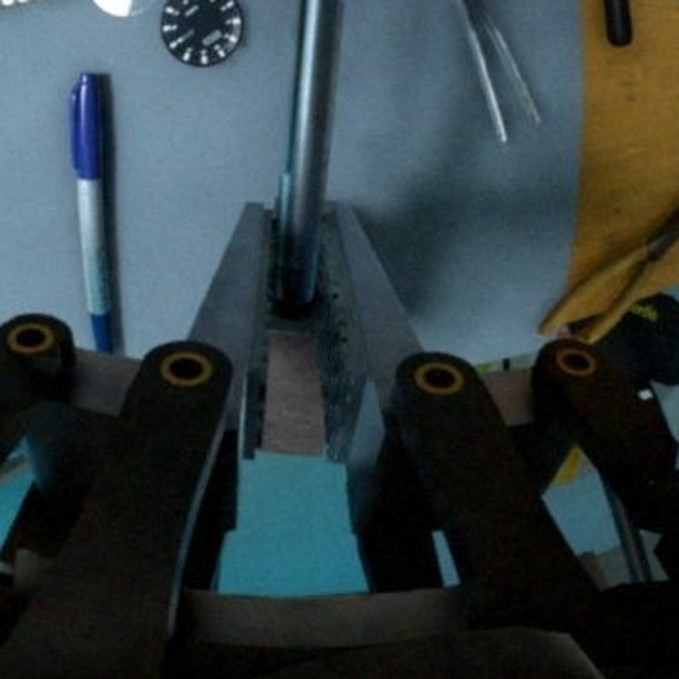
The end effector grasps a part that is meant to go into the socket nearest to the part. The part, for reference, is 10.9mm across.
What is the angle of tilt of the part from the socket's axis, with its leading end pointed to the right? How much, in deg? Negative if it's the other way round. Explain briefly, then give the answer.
Leading end at (291, 293)
50 mm back along its center line: (310, 102)
If it were straight, that would be at (308, 100)
The difference has a component of 1.5 px to the right
At about 4.51 px/mm, that's 1.5 / 4.51 = 0.3 mm
Its back end leans asin(0.3 / 50) = 0° that way
=> 0
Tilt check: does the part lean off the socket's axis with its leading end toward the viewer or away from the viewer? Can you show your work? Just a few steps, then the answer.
If it were straight, the part would be seen about 57° from end-on
It's seen about 55° from end-on
Its back end leans 57 - 55 = 2° toward the viewer, so its leading end points away from the viewer
=> away
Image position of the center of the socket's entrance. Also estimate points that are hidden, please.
(291, 304)
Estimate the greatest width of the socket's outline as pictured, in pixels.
55 px
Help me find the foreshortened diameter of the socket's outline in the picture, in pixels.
30 px
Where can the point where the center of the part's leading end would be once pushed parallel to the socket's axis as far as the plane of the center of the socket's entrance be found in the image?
(290, 300)
